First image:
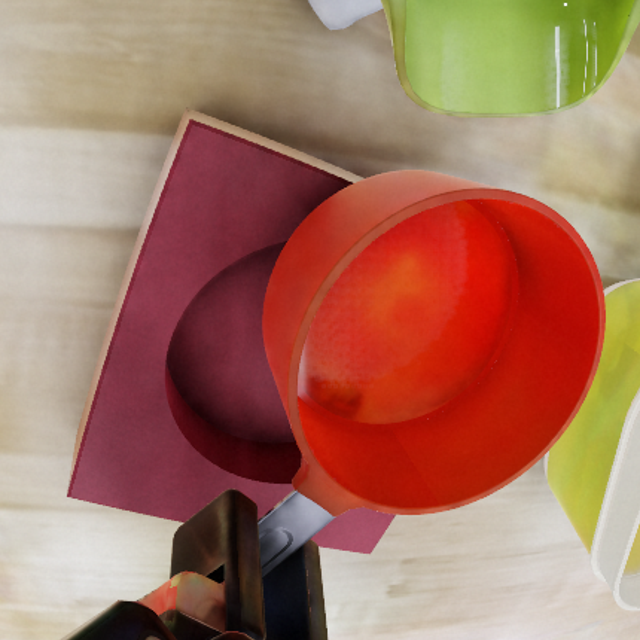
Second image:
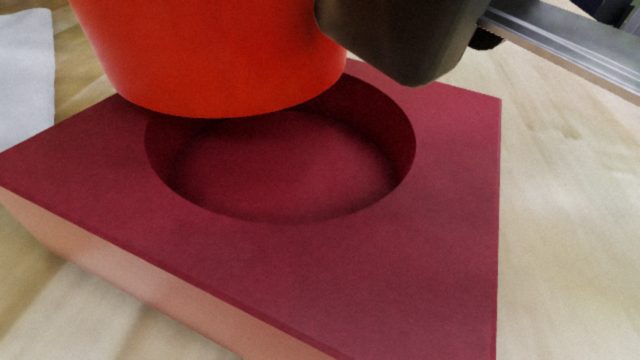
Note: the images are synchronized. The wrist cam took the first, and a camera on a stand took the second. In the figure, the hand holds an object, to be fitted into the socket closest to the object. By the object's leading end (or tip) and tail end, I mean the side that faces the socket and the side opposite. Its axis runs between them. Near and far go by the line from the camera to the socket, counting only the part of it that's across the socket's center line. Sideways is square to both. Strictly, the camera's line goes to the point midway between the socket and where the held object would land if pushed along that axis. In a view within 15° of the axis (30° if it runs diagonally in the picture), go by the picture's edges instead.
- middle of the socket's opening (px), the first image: (306, 374)
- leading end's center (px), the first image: (401, 310)
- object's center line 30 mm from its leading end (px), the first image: (457, 362)
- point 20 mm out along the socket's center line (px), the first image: (325, 416)
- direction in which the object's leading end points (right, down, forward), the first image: [-0.24, -0.42, 0.87]
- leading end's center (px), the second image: (235, 62)
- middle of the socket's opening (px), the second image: (286, 119)
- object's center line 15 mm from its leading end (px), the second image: (227, 10)
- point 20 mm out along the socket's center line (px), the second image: (287, 48)
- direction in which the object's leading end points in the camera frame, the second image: [-0.03, 0.73, 0.68]
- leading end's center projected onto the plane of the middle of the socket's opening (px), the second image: (236, 76)
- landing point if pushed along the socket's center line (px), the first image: (394, 302)
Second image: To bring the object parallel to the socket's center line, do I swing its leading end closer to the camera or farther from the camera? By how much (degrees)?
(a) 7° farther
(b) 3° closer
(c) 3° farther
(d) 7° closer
c
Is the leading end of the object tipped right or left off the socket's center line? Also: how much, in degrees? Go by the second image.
right, 3°
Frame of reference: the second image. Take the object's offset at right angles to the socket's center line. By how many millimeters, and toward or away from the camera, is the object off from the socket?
25.5 mm away from the camera.
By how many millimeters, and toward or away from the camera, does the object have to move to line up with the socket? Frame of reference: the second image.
25.5 mm toward the camera.
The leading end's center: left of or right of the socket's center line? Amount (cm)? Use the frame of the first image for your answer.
right, 2.89 cm
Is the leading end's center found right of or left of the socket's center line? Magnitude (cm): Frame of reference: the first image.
right, 2.89 cm
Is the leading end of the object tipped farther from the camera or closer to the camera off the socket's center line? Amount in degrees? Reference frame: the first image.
farther, 1°
